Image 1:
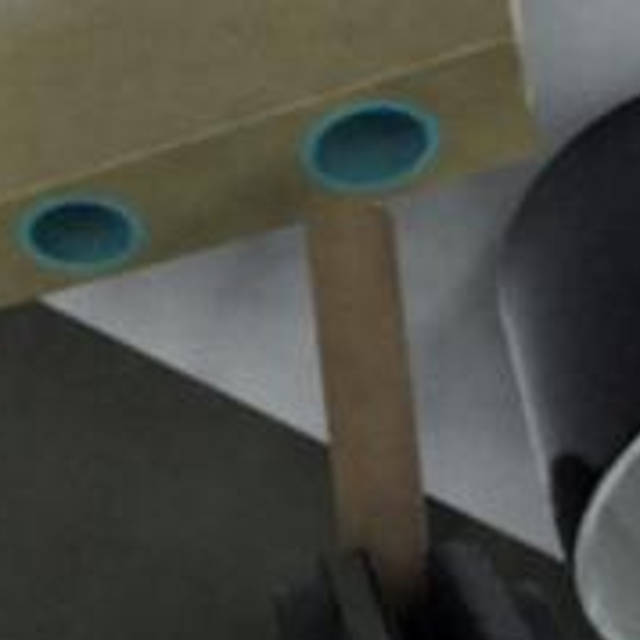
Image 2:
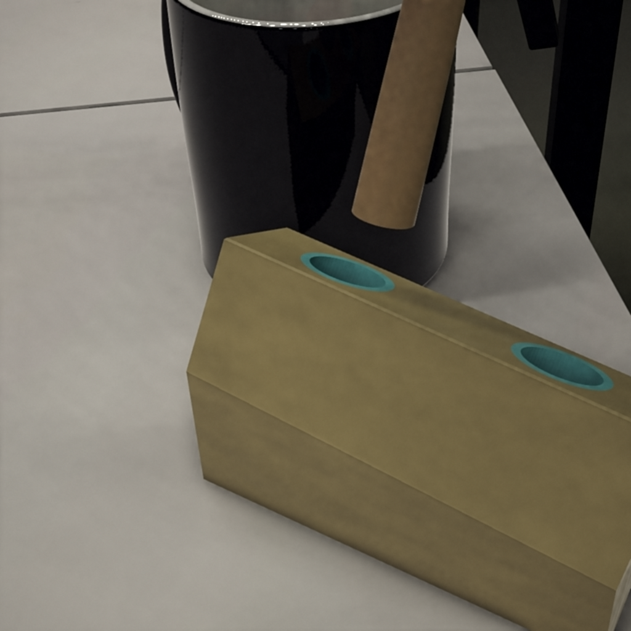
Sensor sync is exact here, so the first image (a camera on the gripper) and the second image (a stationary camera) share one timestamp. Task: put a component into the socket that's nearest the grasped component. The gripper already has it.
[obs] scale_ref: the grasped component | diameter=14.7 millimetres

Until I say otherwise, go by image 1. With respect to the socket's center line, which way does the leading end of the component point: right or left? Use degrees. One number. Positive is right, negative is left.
-1
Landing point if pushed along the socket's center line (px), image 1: (342, 152)
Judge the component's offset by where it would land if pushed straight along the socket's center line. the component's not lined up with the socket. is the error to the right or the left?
to the left
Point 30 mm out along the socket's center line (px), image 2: (387, 149)
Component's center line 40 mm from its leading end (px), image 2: (424, 42)
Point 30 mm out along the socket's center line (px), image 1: (386, 309)
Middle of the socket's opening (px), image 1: (370, 148)
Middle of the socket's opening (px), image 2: (347, 271)
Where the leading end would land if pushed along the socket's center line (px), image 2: (362, 279)
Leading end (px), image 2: (383, 217)
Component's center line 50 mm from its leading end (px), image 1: (380, 501)
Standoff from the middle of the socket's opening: 15.5 mm
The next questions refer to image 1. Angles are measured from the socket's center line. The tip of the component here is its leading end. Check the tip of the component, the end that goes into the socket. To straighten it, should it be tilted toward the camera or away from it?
Toward the camera
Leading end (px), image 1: (350, 234)
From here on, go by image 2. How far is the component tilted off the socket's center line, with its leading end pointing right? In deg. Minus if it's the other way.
5
